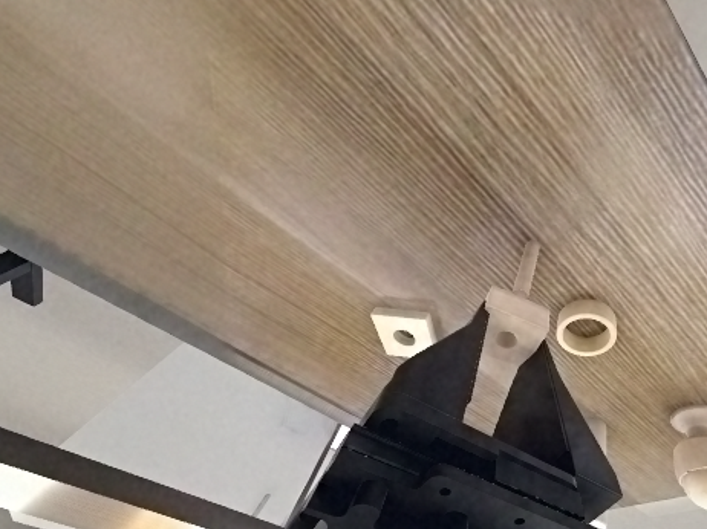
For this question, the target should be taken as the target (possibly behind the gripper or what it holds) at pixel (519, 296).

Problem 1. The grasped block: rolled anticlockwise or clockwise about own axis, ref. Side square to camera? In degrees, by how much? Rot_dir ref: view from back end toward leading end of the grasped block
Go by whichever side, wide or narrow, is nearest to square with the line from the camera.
14 deg clockwise
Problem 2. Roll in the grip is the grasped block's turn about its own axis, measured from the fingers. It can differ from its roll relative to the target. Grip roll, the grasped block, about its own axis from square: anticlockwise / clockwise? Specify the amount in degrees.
12 deg anticlockwise
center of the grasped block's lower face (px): [510, 318]
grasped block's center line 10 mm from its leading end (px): [508, 331]
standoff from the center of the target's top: 14.7 mm
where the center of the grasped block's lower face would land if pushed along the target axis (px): [515, 299]
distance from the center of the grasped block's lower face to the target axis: 3.2 mm
